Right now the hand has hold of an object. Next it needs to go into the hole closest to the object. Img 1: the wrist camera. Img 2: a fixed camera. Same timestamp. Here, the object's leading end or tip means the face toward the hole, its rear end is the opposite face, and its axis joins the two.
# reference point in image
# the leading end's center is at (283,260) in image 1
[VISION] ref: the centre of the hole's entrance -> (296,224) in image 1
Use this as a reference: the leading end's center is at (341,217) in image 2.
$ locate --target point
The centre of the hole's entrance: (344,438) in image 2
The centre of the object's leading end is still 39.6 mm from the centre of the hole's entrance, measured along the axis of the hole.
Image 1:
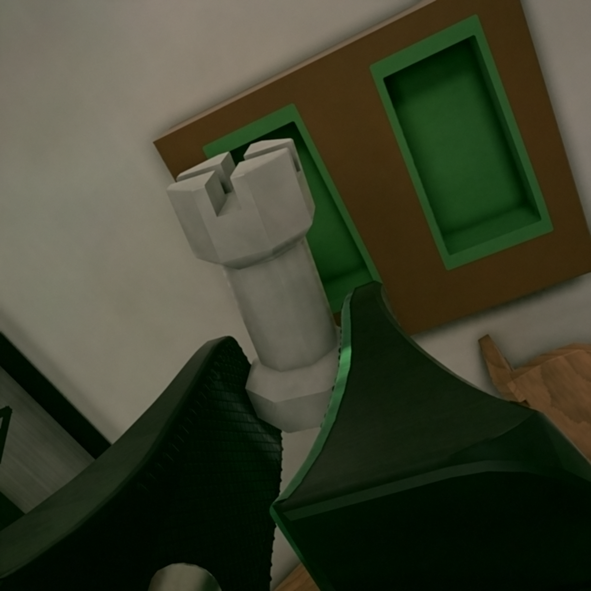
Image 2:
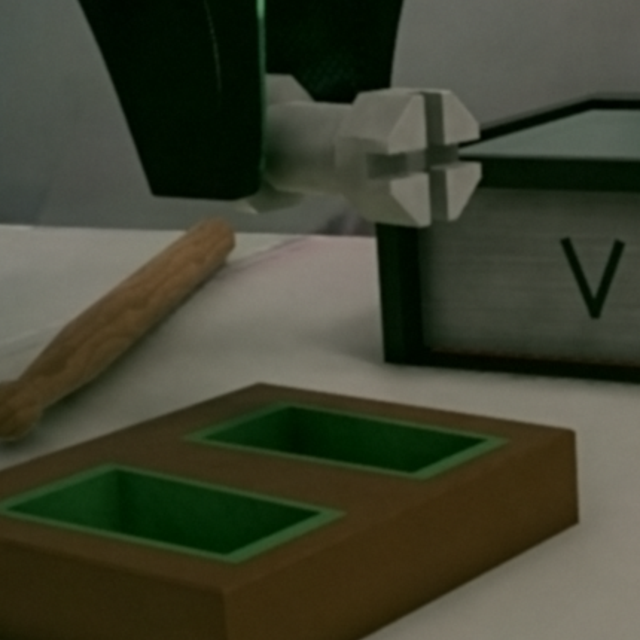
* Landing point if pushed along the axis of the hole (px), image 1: (300,194)
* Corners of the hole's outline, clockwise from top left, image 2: (200,438), (289,406), (492,438), (408,475)
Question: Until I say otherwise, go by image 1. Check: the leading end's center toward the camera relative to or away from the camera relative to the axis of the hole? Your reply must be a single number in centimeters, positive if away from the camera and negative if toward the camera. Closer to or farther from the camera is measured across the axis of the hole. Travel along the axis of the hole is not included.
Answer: -0.76
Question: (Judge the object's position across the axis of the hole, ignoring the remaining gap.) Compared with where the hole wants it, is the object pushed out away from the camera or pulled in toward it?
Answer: Pulled in
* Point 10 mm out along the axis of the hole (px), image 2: (340,382)
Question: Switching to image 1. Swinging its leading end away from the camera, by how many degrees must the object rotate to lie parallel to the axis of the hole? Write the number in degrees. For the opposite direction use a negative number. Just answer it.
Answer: 0
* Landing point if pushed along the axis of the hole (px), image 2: (357,449)
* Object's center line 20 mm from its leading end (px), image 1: (270,311)
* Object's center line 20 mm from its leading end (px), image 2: (333,94)
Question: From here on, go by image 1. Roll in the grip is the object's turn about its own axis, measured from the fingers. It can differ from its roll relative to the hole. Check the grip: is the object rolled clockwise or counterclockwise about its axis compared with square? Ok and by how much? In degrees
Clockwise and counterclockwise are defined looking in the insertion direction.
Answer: Clockwise, 7 deg
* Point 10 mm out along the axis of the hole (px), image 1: (292,239)
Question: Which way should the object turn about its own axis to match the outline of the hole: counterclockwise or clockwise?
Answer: Counterclockwise
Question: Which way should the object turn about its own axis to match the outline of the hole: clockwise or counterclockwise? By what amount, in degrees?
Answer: Counterclockwise, 7 deg
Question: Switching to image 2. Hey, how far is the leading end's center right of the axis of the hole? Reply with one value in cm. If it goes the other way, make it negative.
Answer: 0.21
